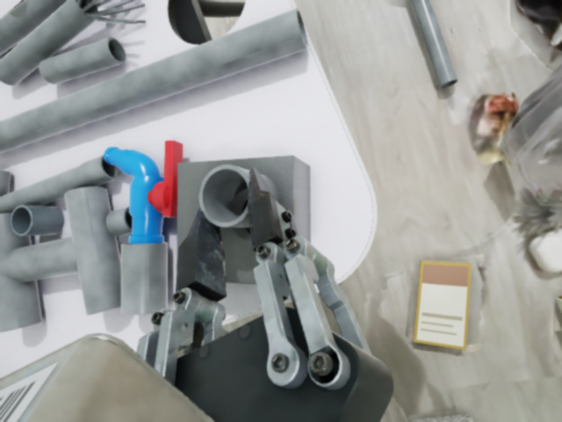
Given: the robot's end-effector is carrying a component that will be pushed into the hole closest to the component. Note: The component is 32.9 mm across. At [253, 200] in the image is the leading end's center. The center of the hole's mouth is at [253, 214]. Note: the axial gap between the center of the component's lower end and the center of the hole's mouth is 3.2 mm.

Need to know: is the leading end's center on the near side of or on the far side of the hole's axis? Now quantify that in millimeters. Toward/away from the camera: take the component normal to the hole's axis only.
1.0 mm to the near side
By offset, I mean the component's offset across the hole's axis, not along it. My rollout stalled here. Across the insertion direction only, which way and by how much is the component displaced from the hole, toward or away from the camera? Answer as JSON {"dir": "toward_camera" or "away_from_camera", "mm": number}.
{"dir": "toward_camera", "mm": 1.0}
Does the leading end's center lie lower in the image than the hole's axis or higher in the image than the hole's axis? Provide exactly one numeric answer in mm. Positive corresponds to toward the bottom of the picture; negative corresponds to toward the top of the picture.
-8.7
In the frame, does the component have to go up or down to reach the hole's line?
It has to go down in the frame.
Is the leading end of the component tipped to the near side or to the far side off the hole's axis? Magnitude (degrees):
4° to the near side
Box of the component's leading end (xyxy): [230, 173, 278, 227]
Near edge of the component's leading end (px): [278, 202]
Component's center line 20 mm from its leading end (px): [237, 197]
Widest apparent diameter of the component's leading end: 54 px
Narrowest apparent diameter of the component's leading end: 48 px
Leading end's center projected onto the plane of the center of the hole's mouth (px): [256, 200]
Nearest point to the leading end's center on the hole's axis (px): [251, 214]
